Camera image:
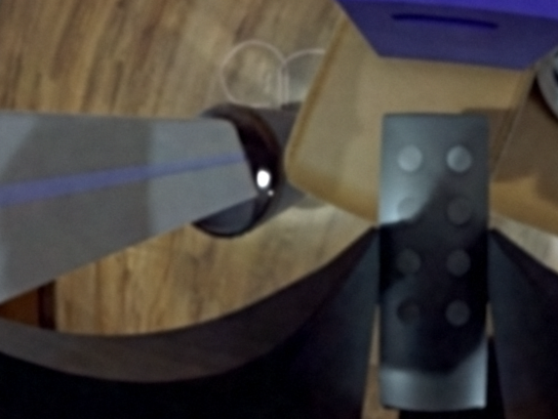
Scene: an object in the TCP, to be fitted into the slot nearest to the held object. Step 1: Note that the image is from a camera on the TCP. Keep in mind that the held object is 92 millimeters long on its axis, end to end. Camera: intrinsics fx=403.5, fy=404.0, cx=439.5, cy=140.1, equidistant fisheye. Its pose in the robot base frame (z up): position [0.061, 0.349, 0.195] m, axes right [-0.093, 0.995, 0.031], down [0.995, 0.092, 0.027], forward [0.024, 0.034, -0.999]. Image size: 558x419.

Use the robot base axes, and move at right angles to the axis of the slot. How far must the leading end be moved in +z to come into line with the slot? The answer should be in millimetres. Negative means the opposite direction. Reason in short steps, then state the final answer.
Move right ≈ 0.1 mm, along [0.00, 1.00, 0.02]
Move away from the camera ≈ -4.2 mm, along [0.00, 0.02, -1.00]
z: 0.1 × 0.02 + -4.2 × -1.0 = 4.2 mm
Final answer: 4.2
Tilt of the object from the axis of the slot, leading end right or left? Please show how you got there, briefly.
Leading end at [435, 115]
50 mm back along its center line: [433, 281]
If it were straight, that would be at [420, 272]
The difference has a component of 12.5 px right
At about 3.26 px/mm, that's 12.5 / 3.26 = 3.8 mm
Its rear end leans asin(3.8 / 50) = 4° that way, so its leading end points left
Final answer: Left
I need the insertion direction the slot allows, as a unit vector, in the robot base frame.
[-1.00, 0.00, 0.00]
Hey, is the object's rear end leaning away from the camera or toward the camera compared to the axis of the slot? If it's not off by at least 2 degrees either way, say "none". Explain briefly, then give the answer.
If it were straight, the object would be seen about 88° from end-on
It's seen about 76° from end-on
Its rear end leans 88 - 76 = 12° toward the camera, so its leading end points away from the camera
Final answer: Toward
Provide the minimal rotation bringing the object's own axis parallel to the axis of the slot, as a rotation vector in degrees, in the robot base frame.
[0, 12, -4]
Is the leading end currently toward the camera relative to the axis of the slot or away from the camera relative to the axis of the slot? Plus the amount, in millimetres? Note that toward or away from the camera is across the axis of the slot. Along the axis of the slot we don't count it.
Away, 4.2 mm
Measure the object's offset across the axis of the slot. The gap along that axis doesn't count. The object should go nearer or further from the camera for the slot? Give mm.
Nearer, 4.2 mm.
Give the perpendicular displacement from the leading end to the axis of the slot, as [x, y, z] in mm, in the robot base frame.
[0.0, 0.0, 4.2]
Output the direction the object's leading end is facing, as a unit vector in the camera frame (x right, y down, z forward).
[0.01, -0.98, 0.18]
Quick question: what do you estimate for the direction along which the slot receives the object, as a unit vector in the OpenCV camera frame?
[0.09, -1.00, -0.02]
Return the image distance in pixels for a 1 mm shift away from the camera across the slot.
0.9
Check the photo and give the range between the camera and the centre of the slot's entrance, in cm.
12.3 cm
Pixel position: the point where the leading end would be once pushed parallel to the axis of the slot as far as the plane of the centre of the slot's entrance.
[444, 24]
